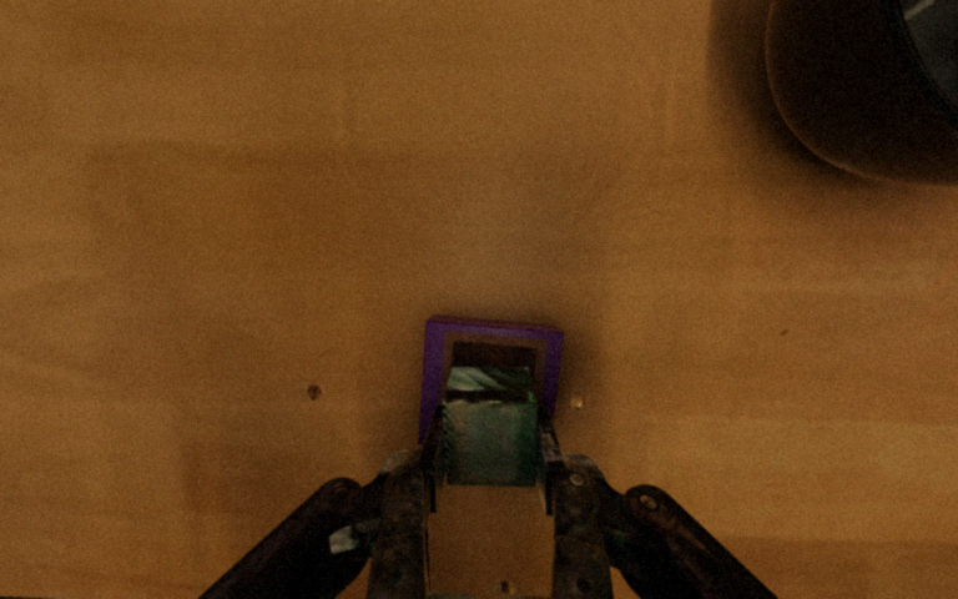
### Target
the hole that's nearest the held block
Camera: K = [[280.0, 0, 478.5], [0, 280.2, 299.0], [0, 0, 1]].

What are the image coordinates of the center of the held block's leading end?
(491, 403)
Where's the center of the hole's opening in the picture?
(491, 388)
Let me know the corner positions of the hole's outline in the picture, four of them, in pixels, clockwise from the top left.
(453, 340), (538, 348), (529, 433), (446, 426)
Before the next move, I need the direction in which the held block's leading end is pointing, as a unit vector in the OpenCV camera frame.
[0.05, -0.23, 0.97]
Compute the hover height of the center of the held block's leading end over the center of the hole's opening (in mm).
5.1 mm
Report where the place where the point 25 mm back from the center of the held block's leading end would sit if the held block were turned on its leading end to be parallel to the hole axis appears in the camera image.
(492, 431)
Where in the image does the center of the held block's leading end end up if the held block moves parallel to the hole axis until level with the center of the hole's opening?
(491, 398)
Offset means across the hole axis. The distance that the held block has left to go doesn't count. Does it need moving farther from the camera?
No.
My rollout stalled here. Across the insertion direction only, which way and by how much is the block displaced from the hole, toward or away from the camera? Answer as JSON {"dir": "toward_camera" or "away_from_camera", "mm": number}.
{"dir": "away_from_camera", "mm": 5.6}
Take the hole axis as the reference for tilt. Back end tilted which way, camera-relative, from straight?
Away from the camera.
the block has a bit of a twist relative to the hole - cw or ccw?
ccw
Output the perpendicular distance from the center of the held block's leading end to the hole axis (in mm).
5.7 mm
